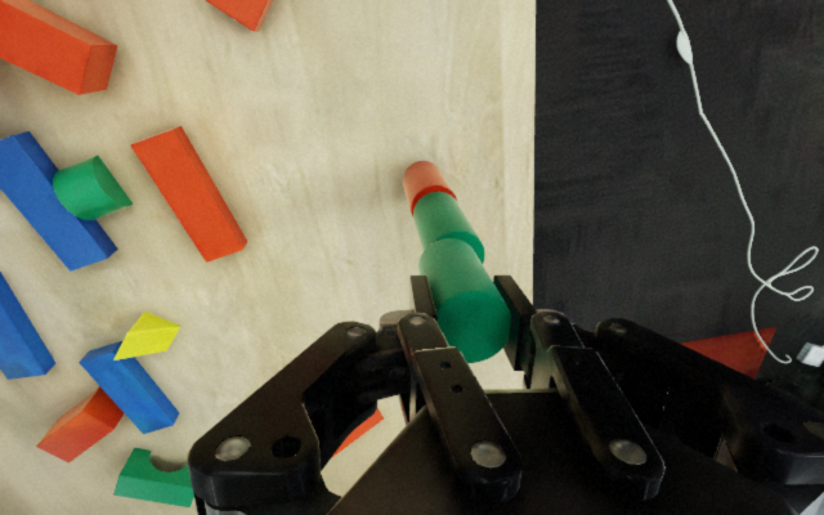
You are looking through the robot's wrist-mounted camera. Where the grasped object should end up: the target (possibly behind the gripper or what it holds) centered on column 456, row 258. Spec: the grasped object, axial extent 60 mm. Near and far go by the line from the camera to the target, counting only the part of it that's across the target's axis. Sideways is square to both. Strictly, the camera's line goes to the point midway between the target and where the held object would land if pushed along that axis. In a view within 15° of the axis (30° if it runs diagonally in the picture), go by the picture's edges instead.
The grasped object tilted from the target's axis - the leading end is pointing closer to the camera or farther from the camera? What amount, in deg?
Farther, 7.4°

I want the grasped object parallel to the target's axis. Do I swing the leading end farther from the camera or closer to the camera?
Closer

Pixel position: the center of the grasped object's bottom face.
(448, 266)

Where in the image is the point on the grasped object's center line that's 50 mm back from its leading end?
(467, 315)

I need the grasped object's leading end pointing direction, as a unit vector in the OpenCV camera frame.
[-0.06, -0.35, 0.93]

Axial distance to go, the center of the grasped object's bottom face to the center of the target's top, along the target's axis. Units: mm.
3.9 mm

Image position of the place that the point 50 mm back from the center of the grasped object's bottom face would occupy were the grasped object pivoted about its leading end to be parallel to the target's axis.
(472, 329)

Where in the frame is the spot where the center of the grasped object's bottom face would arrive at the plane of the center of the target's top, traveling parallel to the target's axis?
(446, 262)

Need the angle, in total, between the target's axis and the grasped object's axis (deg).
7.4°
